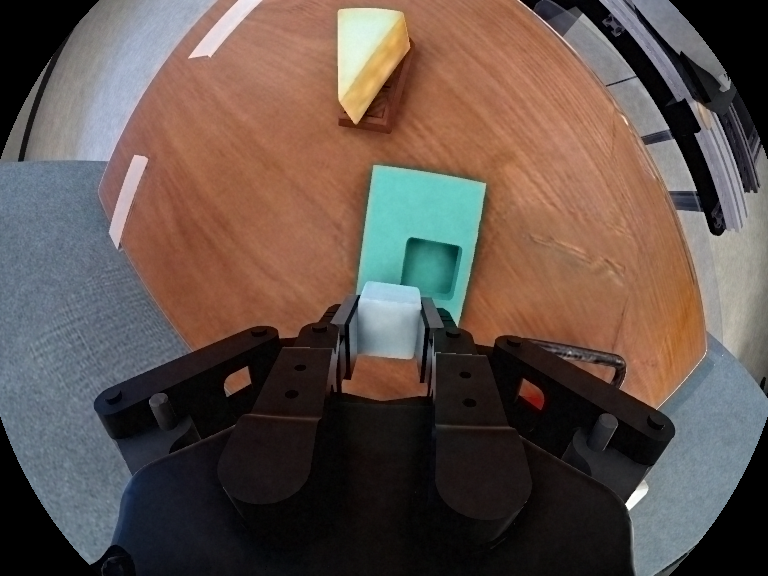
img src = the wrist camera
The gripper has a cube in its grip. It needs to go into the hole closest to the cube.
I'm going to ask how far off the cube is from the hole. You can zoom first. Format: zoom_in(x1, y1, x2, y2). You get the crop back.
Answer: zoom_in(300, 160, 550, 410)
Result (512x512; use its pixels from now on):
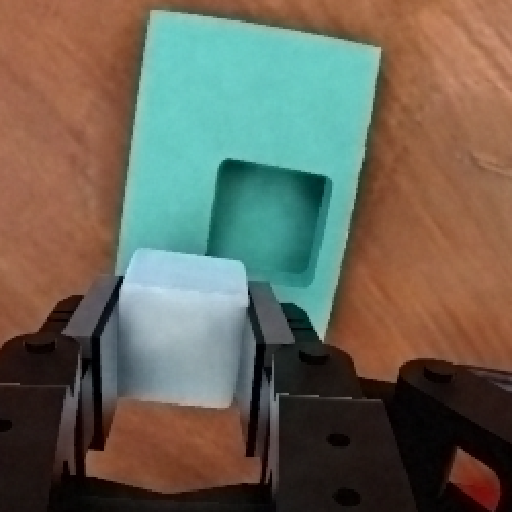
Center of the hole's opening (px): [267, 225]
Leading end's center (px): [183, 308]
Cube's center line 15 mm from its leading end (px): [181, 334]
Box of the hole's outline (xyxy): [200, 156, 334, 292]
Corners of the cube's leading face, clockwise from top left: [134, 245], [246, 259], [228, 365], [123, 352]
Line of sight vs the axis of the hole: 11 degrees
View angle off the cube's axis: 21 degrees
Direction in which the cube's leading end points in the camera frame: [0.04, -0.28, 0.96]

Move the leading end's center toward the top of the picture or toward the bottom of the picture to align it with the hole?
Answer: Up

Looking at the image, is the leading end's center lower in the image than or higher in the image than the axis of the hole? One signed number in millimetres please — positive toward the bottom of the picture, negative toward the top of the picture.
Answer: +14.8

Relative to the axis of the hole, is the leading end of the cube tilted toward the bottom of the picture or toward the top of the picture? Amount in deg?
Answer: Up, 1 degree

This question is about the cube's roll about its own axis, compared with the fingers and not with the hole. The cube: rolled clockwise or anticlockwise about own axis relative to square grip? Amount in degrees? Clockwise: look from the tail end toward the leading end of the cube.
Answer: Clockwise, 5 degrees
